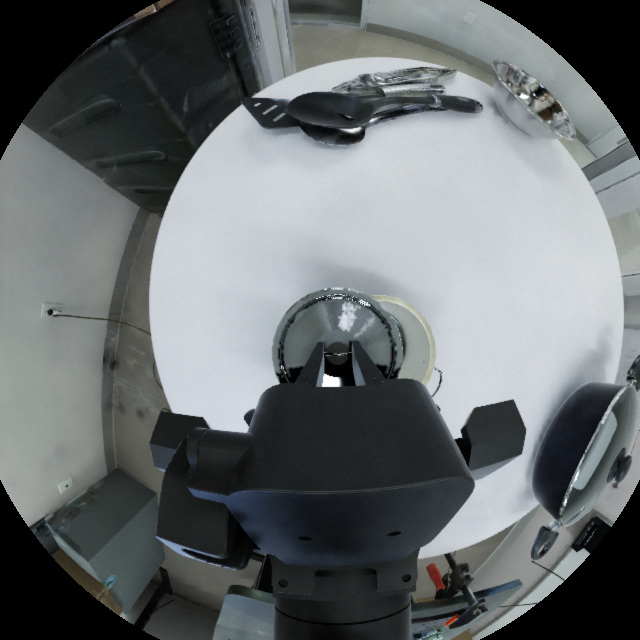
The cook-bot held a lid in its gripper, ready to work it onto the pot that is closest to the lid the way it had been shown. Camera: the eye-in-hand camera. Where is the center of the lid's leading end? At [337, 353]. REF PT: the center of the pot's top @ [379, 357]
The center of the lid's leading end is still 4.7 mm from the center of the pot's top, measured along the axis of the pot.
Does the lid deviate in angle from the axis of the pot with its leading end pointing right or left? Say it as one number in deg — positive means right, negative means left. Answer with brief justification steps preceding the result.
Leading end at [337, 353]
20 mm back along its center line: [338, 354]
If it were straight, that would be at [339, 357]
The difference has a component of 0.9 px left
At about 1.48 px/mm, that's 0.9 / 1.48 = 0.6 mm
Its tail end leans asin(0.6 / 20) = 2° that way, so its leading end points right
Answer: 2

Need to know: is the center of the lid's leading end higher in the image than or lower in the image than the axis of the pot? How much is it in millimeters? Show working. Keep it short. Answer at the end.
Leading end at [337, 353], pot at [379, 357]
Gap along the axis ≈ 4.7 mm
Pushed straight on, it lands at [337, 352]
Its miss has a component of 5.4 px up in the image
Scale that way ≈ 1.27 px/mm
Offset = 5.4 / 1.27 = 4.3 mm
Answer: higher, 4.3 mm

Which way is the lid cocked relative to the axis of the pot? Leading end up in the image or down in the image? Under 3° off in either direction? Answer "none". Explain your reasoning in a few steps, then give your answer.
Leading end at [337, 353]
20 mm back along its center line: [338, 354]
If it were straight, that would be at [339, 357]
The difference has a component of 2.7 px up in the image
At about 1.47 px/mm, that's 2.7 / 1.47 = 1.8 mm
Its tail end leans asin(1.8 / 20) = 5° that way, so its leading end points down in the image
Answer: down
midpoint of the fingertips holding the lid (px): [335, 346]
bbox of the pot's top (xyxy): [317, 295, 436, 414]
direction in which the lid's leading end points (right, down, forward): [0.05, 0.09, 0.99]
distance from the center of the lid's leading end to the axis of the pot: 33.9 mm
